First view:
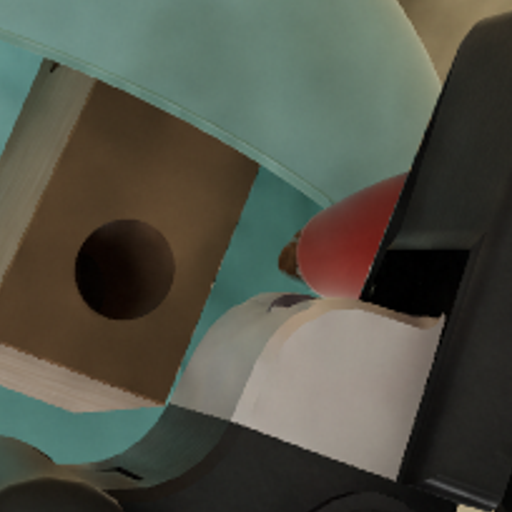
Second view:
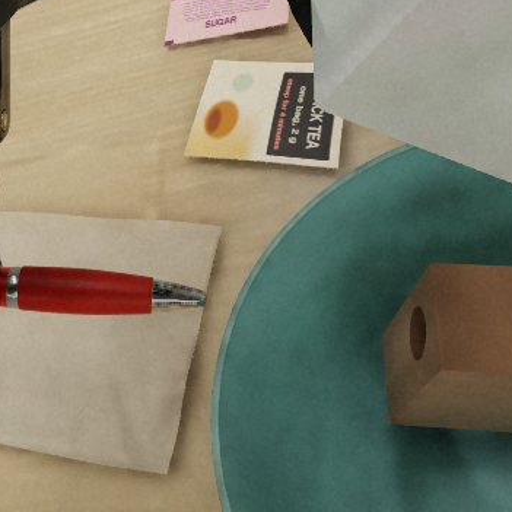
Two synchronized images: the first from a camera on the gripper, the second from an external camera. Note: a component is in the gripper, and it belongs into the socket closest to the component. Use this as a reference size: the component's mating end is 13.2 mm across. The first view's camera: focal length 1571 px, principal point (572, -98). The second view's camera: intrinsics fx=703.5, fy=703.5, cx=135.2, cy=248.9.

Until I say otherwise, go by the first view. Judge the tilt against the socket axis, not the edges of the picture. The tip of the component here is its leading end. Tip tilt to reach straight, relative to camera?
2° toward the camera.

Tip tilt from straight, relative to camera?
2° away from the camera.

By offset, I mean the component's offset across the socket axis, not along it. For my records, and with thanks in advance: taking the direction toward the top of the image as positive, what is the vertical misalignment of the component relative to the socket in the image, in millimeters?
-5.5 mm

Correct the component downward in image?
No

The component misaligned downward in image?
Yes

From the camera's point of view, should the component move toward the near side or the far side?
Toward the near side.

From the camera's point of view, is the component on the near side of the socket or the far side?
The far side.

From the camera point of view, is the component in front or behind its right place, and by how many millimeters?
Behind, 3.0 mm
